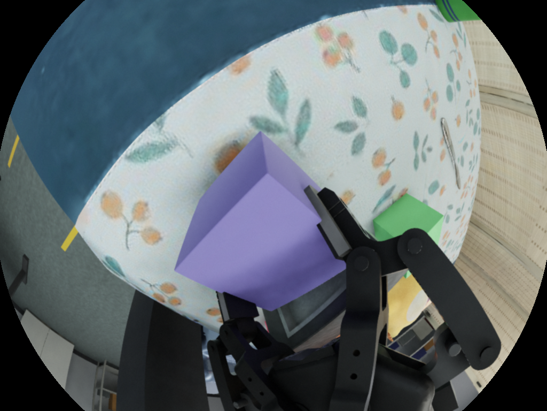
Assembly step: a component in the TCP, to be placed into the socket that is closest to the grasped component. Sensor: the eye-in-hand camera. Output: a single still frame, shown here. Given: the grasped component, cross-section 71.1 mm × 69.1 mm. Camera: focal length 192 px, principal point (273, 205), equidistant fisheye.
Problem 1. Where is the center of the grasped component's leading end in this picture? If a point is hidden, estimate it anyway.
(301, 249)
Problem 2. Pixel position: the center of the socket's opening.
(303, 267)
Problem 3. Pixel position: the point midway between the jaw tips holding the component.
(265, 236)
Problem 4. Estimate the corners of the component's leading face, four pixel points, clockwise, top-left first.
(264, 242), (325, 192), (362, 257), (271, 311)
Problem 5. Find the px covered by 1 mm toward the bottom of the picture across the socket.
1.3
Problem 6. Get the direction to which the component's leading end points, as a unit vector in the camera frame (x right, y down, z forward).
[0.71, 0.55, 0.45]
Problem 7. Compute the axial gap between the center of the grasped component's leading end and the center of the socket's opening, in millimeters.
11 mm
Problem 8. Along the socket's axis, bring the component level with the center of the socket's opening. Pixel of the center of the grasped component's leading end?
(311, 253)
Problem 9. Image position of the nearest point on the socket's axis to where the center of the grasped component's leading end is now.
(293, 264)
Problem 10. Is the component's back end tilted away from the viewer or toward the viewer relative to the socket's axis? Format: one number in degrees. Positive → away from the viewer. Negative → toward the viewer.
-1
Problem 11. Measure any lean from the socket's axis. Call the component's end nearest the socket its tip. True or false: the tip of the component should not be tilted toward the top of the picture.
False
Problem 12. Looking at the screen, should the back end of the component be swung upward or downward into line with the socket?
downward
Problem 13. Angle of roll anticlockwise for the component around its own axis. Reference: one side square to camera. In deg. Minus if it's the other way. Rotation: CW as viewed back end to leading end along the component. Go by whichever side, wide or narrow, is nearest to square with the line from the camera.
-29
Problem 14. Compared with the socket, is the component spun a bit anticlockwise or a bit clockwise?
clockwise
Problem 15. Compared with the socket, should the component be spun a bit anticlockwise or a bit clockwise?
anticlockwise
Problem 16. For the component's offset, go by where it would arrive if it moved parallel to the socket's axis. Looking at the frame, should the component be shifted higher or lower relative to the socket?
Lower
